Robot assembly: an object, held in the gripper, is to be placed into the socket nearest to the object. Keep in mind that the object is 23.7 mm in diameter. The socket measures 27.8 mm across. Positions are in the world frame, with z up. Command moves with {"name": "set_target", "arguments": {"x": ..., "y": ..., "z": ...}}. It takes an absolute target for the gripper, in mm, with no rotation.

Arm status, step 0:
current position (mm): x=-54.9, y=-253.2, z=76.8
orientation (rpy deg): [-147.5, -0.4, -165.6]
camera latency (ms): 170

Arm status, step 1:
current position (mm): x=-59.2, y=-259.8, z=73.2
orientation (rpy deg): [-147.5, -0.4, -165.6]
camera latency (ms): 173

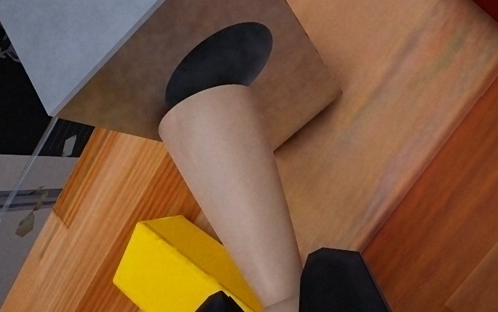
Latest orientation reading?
[-147.5, -0.4, -165.6]
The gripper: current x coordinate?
-59.2
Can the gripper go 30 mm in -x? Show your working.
Now at x=-59.2, y=-259.8, z=73.2
Move by x=-30.0, y=0.0, z=0.0
x: -59.2 - 30.0 = -89.2
y: -259.8 + 0.0 = -259.8
z: 73.2 + 0.0 = 73.2
Final answer: {"name": "set_target", "arguments": {"x": -89.2, "y": -259.8, "z": 73.2}}
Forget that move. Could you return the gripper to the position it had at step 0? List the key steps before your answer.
Now at x=-59.2, y=-259.8, z=73.2
Move by x=4.3, y=6.6, z=3.6
x: -59.2 + 4.3 = -54.9
y: -259.8 + 6.6 = -253.2
z: 73.2 + 3.6 = 76.8
Final answer: {"name": "set_target", "arguments": {"x": -54.9, "y": -253.2, "z": 76.8}}
